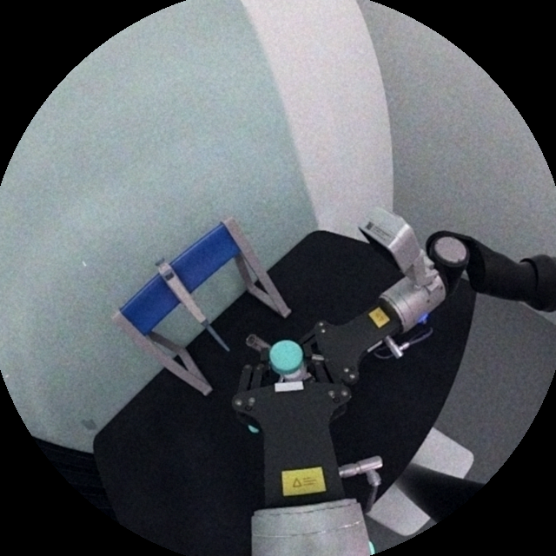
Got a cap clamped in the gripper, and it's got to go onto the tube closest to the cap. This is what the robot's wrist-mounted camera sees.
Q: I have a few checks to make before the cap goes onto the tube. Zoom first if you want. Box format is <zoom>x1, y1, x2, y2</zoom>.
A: <zoom>240, 310, 340, 410</zoom>
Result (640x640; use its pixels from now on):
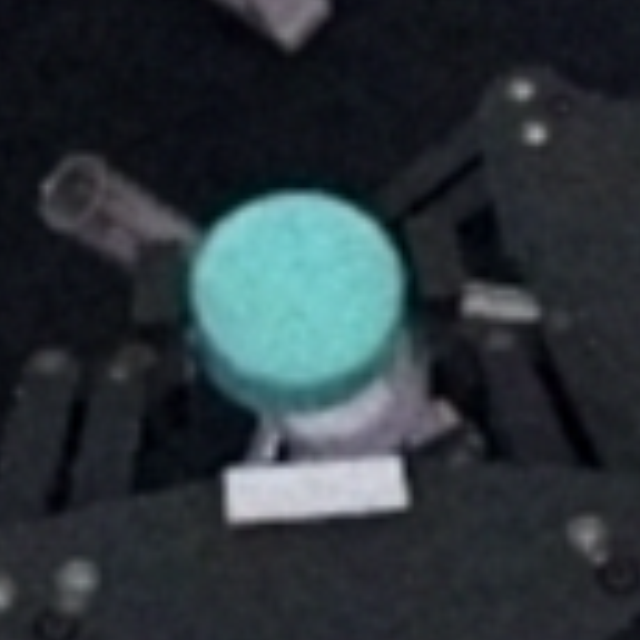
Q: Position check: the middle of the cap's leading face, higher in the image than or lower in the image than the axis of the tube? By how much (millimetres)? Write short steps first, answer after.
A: Leading end at (296, 316), tube at (324, 366)
Gap along the axis ≈ 21.1 mm
Pushed straight on, it lands at (325, 357)
Its miss has a component of 8.9 px toward the top of the picture
Scale that way ≈ 5.25 px/mm
Offset = 8.9 / 5.25 = 1.7 mm
Answer: 1.7 mm higher
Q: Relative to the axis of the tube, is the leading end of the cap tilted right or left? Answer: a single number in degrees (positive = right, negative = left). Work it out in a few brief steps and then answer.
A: Leading end at (296, 316)
10 mm back along its center line: (296, 295)
If it were straight, that would be at (280, 294)
The difference has a component of 15.8 px right
At about 6.33 px/mm, that's 15.8 / 6.33 = 2.5 mm
Its upper end leans asin(2.5 / 10) = 14° that way, so its leading end points left
Answer: -14
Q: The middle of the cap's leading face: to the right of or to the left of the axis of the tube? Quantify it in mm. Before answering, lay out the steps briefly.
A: Leading end at (296, 316), tube at (324, 366)
Gap along the axis ≈ 21.1 mm
Pushed straight on, it lands at (325, 357)
Its miss has a component of 1.7 px right
Scale that way ≈ 5.63 px/mm
Offset = 1.7 / 5.63 = 0.3 mm
Answer: 0.3 mm right
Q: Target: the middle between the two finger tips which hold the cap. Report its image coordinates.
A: (291, 247)
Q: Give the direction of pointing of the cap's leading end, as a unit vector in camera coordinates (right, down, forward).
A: [0.03, 0.69, 0.73]
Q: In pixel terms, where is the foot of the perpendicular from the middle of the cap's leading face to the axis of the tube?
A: (294, 326)
